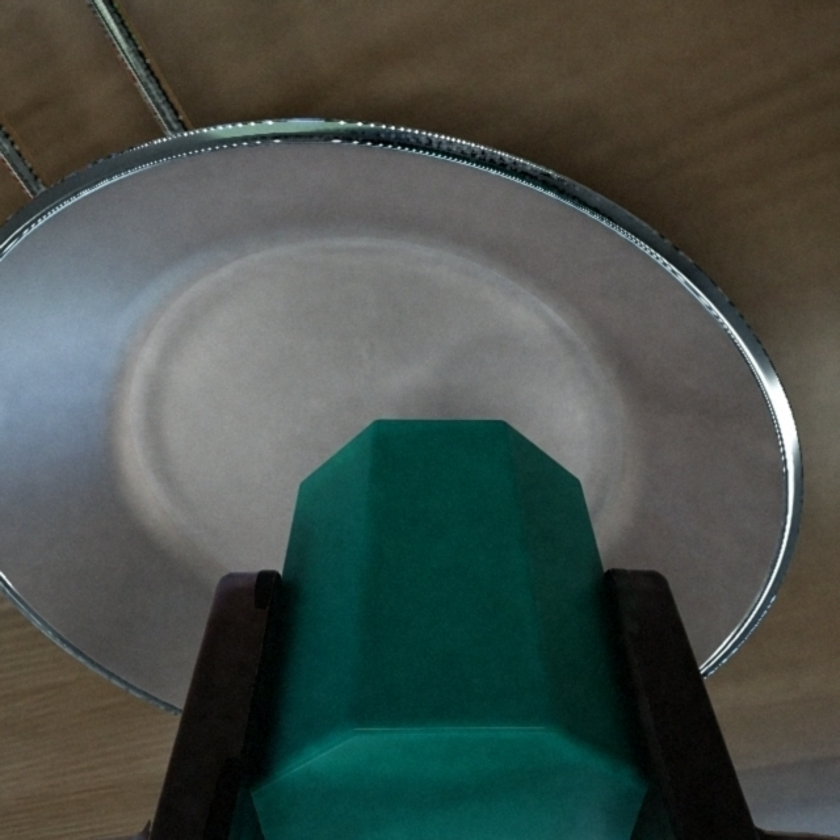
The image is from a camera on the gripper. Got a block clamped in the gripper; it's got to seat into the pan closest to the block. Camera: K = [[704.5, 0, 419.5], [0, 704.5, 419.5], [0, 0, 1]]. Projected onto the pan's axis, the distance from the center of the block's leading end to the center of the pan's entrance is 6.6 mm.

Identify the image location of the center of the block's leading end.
x=439, y=518

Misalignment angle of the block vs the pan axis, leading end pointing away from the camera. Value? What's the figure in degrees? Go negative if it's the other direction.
-1

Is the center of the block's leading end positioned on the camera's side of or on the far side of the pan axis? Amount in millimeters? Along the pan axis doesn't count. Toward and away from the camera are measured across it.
Camera's side, 18.4 mm

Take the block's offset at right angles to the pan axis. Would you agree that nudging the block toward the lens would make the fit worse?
Yes

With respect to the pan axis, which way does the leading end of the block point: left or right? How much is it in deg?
Left, 5°

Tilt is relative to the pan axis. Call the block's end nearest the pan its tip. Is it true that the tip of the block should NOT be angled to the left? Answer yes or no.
yes

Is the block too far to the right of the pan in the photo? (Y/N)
Y

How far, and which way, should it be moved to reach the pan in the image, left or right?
11.7 mm left

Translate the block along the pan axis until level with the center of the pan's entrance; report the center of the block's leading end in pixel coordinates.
x=442, y=486

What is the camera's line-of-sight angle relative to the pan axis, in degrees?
49°

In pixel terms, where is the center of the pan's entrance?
x=355, y=557
